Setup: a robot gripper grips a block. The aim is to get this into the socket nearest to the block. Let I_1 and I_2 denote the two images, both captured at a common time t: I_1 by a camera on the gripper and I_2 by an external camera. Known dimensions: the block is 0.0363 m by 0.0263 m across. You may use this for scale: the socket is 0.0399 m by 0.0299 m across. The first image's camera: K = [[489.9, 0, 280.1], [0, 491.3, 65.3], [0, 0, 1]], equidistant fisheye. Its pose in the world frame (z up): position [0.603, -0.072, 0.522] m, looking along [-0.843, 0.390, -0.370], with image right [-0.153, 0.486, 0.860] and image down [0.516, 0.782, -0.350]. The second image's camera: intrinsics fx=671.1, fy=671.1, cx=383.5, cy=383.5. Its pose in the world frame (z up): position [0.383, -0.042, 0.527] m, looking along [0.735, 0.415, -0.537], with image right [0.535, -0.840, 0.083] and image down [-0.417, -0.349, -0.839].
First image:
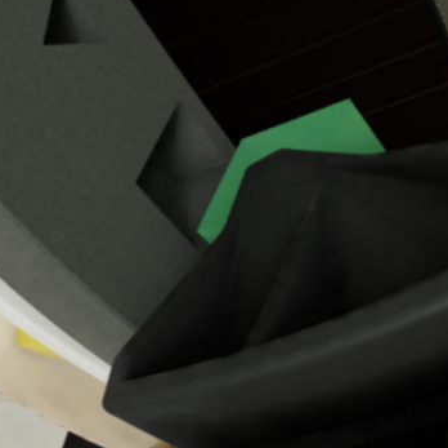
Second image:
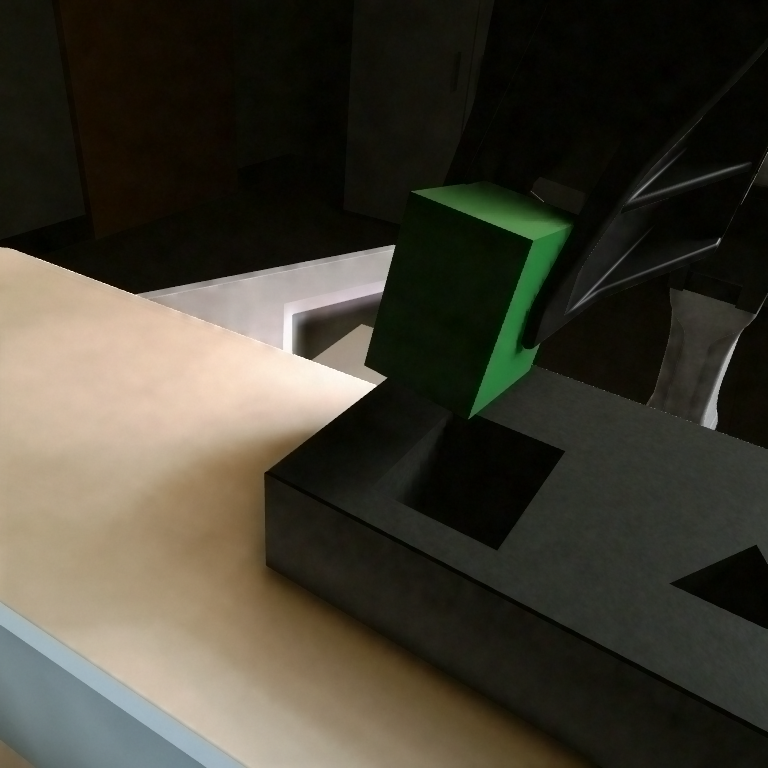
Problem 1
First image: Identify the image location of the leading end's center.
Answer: x=248, y=210

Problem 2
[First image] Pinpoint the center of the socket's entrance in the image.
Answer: x=187, y=171

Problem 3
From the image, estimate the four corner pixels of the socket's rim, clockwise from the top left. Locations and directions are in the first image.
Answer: x=180, y=98, x=228, y=162, x=197, y=250, x=135, y=182

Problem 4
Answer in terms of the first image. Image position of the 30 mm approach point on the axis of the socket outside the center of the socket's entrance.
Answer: x=269, y=144

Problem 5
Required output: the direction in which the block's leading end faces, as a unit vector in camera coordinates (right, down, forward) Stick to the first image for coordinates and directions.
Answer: [-0.78, 0.36, 0.52]

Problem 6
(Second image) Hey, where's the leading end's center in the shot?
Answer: x=451, y=368

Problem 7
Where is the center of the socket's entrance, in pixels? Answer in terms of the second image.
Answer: x=473, y=468

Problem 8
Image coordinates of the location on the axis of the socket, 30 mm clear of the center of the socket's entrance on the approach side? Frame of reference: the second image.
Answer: x=496, y=355

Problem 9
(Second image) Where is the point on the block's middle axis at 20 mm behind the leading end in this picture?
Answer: x=478, y=289

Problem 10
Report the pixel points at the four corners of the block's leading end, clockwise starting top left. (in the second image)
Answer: x=363, y=365, x=439, y=327, x=529, y=370, x=467, y=420

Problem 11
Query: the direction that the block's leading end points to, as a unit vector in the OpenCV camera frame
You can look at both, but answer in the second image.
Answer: [-0.24, 0.85, 0.47]

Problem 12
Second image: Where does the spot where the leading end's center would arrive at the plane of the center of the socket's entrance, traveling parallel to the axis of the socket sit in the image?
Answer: x=442, y=426

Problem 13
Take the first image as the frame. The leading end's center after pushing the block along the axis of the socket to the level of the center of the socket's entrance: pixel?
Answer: x=203, y=222

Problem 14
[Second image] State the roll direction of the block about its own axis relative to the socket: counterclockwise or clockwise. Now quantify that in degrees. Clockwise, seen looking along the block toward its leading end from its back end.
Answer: 1 deg clockwise

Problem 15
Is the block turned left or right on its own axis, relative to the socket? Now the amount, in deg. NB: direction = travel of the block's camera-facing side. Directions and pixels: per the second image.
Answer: 1 deg left

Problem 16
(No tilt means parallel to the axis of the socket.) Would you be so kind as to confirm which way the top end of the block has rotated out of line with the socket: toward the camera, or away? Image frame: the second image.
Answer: Away

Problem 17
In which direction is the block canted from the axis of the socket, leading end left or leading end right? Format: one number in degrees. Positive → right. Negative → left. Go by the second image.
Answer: -8

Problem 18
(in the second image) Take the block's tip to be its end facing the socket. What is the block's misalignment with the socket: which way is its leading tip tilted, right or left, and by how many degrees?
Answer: Left, 8 degrees

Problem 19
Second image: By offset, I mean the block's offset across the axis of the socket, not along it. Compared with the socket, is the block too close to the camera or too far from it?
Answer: Too far

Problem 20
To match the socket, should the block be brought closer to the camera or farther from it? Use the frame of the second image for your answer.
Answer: Closer

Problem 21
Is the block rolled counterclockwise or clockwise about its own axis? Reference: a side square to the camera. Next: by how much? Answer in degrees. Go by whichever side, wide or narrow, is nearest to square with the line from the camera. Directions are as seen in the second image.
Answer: 19 deg clockwise
